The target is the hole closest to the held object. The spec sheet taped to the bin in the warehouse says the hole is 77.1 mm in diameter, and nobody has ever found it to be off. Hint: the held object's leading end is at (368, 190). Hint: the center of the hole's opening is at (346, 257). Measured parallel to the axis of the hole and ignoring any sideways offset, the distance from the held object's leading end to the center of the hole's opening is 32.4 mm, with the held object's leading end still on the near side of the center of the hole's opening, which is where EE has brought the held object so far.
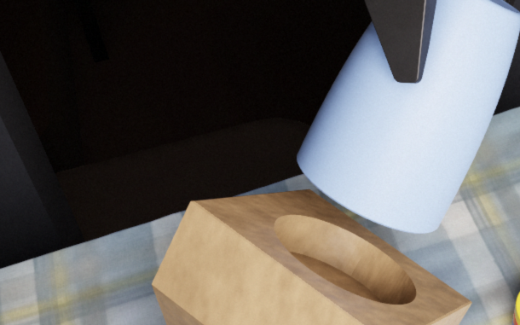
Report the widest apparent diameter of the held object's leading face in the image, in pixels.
158 px
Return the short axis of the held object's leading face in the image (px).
50 px
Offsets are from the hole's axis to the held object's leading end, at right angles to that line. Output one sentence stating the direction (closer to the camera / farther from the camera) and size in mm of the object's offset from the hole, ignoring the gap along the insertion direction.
The object is 9.1 mm farther from the camera.
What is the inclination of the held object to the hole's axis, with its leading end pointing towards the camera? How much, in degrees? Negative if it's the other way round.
-3
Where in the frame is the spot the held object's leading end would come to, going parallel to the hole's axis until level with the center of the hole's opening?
(338, 246)
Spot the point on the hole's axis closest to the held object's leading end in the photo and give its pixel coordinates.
(377, 201)
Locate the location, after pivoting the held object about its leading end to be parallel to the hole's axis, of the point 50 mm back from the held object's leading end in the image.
(417, 99)
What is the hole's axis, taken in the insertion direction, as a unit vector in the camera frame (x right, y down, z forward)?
[-0.48, 0.82, 0.31]
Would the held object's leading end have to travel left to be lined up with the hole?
No
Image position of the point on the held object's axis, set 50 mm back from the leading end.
(415, 99)
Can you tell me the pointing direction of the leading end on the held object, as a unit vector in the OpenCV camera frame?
[-0.46, 0.81, 0.37]
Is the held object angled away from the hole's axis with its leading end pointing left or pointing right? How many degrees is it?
Right, 1 degree
